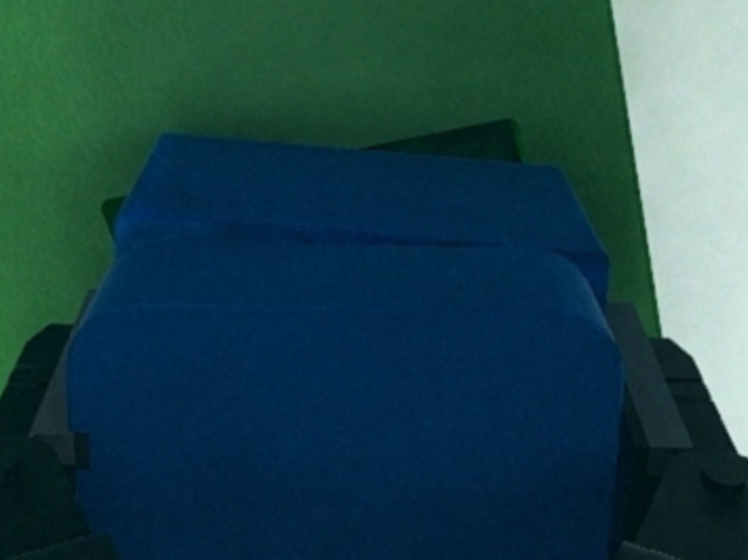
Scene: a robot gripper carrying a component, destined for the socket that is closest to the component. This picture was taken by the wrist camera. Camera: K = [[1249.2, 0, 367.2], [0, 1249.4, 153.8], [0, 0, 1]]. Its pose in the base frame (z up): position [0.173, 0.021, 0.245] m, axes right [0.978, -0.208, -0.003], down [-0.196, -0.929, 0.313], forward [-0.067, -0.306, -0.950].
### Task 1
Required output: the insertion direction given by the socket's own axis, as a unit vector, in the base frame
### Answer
[0.00, 0.00, -1.00]
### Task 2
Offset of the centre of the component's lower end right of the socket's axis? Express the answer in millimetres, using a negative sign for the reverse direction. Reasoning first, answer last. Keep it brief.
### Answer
Leading end at [357, 319], socket at [359, 333]
Gap along the axis ≈ 2.5 mm
Pushed straight in, it lands at [357, 313]
Its miss has a component of 2.3 px left
Scale that way ≈ 6.18 px/mm
Offset = 2.3 / 6.18 = 0.4 mm
So: -0.4
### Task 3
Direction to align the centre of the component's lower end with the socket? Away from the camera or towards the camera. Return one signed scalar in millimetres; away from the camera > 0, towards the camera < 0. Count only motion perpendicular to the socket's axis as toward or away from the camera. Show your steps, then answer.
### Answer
Leading end at [357, 319], socket at [359, 333]
Gap along the axis ≈ 2.5 mm
Pushed straight in, it lands at [357, 313]
Its miss has a component of 20.4 px towards the camera
Scale that way ≈ 5.61 px/mm
Offset = 20.4 / 5.61 = 3.6 mm
So: +3.6
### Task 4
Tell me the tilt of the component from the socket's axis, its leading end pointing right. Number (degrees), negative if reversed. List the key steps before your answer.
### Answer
Leading end at [357, 319]
50 mm back along its center line: [359, 492]
If it were straight, that would be at [353, 500]
The difference has a component of 5.8 px right
At about 8.24 px/mm, that's 5.8 / 8.24 = 0.7 mm
Its back end leans asin(0.7 / 50) = 1° that way, so its leading end points left
So: -1
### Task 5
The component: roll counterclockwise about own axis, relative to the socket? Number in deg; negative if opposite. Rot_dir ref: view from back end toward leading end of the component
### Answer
-17
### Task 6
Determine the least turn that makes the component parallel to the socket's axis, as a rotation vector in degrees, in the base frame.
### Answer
[1, -1, 0]
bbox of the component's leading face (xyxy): [146, 130, 584, 492]
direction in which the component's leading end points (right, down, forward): [-0.01, -0.29, 0.96]
